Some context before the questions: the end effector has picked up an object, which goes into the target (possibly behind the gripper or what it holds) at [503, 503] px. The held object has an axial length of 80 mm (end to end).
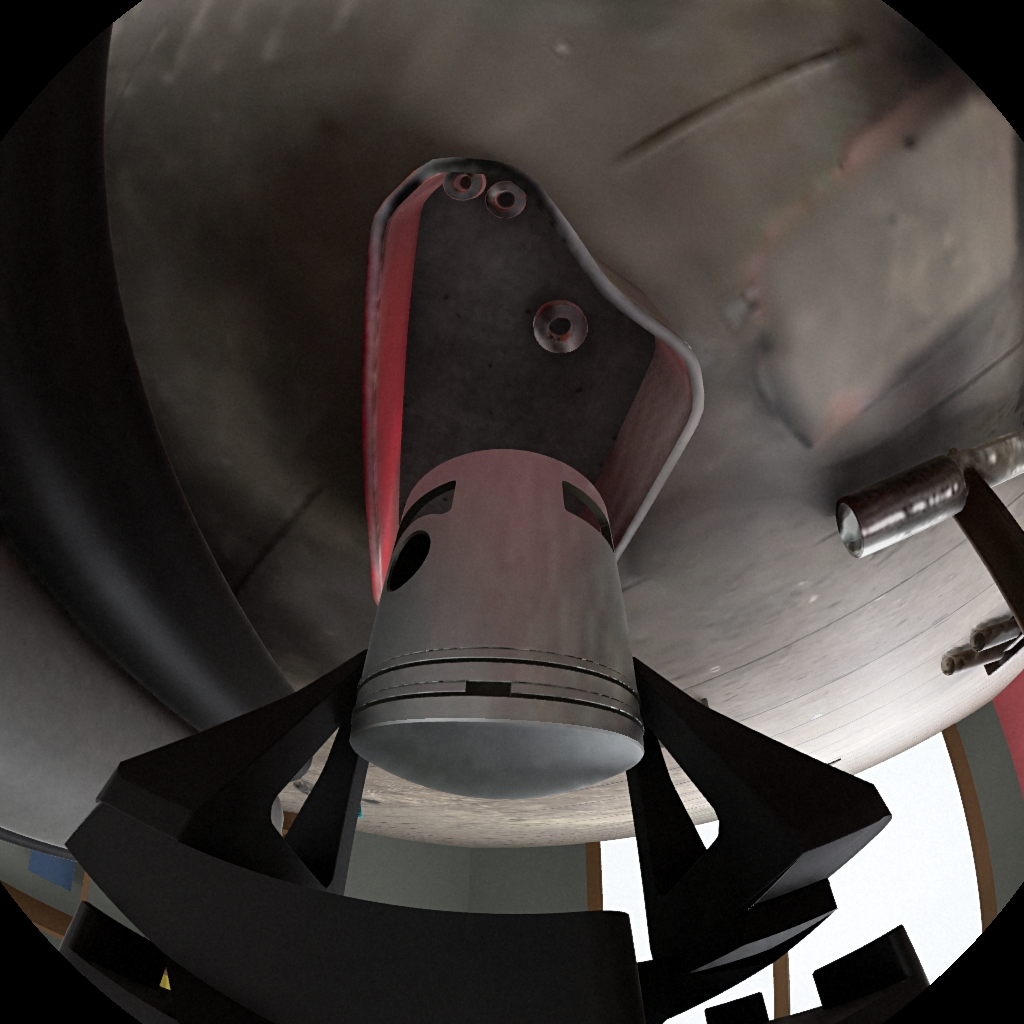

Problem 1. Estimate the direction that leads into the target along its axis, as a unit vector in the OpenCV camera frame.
[0.01, -0.69, 0.72]
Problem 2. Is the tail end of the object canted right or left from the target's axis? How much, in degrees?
left, 0.6 degrees
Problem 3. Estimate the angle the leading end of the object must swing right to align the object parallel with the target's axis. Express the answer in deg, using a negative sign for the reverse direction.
-0.6
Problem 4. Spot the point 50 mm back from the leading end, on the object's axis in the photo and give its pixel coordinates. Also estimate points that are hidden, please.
(499, 677)
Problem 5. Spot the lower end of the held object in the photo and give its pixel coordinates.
(505, 533)
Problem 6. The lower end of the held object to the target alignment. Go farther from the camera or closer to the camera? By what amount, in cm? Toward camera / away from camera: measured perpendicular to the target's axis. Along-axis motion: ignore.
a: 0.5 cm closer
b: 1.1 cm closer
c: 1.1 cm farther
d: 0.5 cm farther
b
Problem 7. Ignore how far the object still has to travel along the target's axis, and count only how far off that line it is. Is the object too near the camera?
No
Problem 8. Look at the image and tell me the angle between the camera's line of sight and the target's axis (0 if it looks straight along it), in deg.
42.4 degrees
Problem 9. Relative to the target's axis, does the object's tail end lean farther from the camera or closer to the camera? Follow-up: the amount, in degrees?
closer, 0.1 degrees
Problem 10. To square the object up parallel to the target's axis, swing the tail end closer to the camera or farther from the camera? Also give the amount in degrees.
farther, 0.1 degrees
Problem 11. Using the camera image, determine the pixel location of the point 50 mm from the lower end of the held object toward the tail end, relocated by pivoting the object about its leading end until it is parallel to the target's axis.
(501, 677)
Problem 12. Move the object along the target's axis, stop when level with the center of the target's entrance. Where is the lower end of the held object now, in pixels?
(505, 527)
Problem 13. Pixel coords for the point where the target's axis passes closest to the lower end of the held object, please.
(502, 509)
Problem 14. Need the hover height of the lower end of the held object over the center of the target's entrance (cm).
0.3 cm
